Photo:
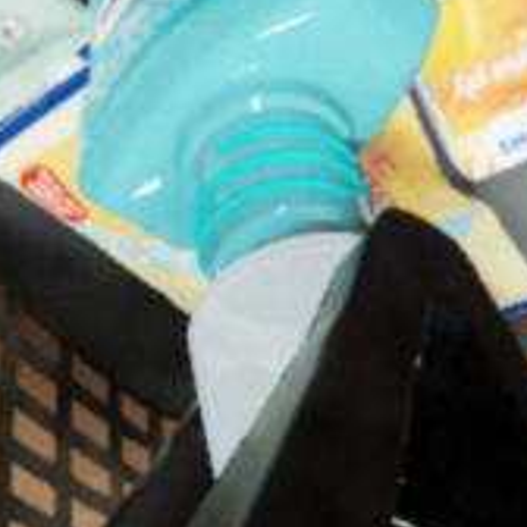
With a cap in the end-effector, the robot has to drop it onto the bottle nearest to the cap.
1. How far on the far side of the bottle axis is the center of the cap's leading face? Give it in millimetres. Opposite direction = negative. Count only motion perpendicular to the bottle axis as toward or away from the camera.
-3

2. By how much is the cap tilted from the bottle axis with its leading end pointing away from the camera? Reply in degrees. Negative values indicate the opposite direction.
-6
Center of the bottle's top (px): (297, 274)
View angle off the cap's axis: 57 degrees
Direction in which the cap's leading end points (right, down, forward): [-0.24, -0.83, 0.50]
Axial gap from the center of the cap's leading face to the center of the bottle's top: 7 mm
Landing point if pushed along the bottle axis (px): (294, 263)
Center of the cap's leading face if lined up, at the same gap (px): (308, 311)
